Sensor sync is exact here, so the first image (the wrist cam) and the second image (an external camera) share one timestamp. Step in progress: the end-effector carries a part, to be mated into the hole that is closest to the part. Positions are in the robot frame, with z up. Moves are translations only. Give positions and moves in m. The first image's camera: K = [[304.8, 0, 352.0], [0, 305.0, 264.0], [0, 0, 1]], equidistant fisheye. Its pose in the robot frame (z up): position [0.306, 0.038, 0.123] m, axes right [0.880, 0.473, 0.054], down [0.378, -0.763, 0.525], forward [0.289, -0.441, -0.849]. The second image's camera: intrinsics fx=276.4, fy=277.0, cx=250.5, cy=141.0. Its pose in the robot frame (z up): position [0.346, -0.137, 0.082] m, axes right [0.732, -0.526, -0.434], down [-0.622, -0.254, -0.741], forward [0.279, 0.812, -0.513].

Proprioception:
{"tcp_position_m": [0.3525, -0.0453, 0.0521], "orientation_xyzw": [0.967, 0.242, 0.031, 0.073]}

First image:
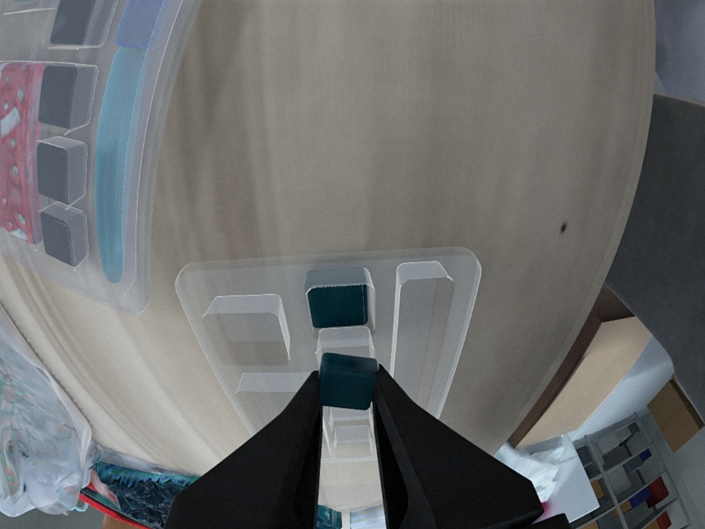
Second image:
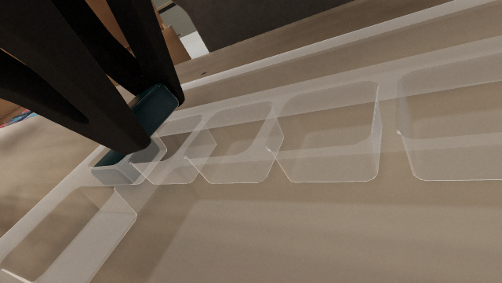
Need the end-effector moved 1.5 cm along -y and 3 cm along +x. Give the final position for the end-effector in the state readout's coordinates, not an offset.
[0.3825, -0.0603, 0.0521]

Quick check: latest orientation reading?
[0.967, 0.242, 0.031, 0.073]
